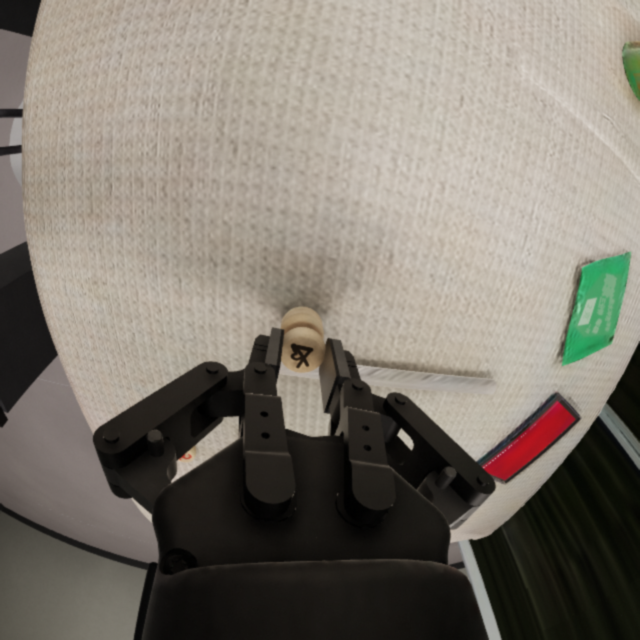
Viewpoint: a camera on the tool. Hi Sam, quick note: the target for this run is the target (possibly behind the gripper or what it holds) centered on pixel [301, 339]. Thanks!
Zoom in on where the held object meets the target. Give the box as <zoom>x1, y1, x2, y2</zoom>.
<zoom>250, 300, 350, 400</zoom>
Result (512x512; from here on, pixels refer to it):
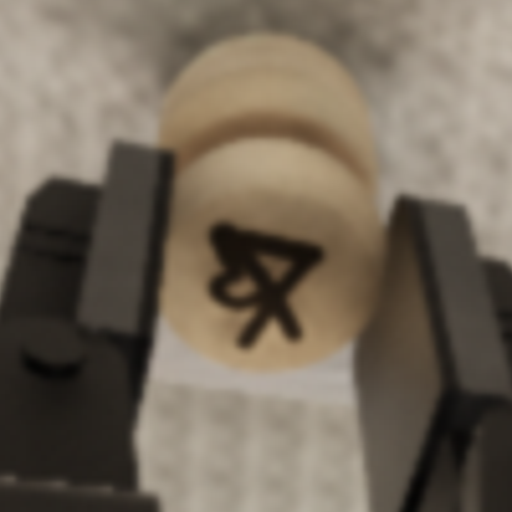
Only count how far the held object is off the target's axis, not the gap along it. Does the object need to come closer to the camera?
Yes.
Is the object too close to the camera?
No.
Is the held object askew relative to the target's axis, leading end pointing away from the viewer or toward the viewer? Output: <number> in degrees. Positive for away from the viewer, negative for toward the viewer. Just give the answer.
2
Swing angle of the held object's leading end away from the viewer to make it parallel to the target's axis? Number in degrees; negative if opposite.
-2
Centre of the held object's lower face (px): (266, 229)
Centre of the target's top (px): (264, 203)
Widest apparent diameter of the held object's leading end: 219 px
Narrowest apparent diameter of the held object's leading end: 187 px
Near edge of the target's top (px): (264, 108)
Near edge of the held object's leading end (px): (265, 132)
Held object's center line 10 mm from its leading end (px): (267, 279)
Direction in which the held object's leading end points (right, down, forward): [-0.06, -0.45, 0.89]
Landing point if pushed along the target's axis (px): (266, 217)
